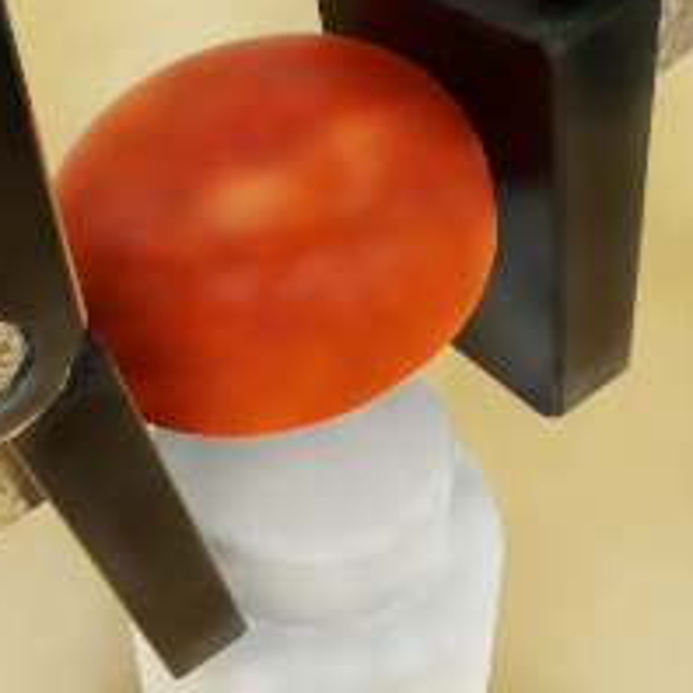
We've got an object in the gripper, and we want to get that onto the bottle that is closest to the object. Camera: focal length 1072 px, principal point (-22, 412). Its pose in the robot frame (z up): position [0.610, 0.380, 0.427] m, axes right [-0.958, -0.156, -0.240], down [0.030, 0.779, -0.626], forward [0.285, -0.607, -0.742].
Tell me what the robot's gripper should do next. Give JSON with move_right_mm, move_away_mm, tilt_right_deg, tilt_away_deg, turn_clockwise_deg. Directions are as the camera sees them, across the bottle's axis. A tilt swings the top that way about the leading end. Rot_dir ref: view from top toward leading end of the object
{"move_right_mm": 2.1, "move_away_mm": -4.7, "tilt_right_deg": 9, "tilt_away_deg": 4, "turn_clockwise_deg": 0}
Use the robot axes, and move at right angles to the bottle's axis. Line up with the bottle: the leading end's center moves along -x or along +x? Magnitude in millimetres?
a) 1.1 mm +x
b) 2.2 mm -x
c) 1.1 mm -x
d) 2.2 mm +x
b
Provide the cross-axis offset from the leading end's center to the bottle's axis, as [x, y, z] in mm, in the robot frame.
[-2.2, 4.6, 0.0]
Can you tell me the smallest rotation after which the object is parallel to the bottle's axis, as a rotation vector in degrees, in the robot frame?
[4, -9, 0]
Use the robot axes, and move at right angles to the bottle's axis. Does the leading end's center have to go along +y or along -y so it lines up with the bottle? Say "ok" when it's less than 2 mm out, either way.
+y
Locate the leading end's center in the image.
(259, 261)
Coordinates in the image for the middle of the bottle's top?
(298, 433)
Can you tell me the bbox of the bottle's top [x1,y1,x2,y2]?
[151, 326, 456, 559]
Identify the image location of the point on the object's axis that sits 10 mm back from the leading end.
(226, 156)
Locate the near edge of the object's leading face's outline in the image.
(268, 440)
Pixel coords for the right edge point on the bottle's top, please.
(457, 427)
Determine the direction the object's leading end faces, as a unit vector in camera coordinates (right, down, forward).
[0.39, 0.56, 0.73]
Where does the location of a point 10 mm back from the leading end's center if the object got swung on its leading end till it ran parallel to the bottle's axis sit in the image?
(251, 144)
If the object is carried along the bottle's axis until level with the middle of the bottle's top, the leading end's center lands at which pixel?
(267, 387)
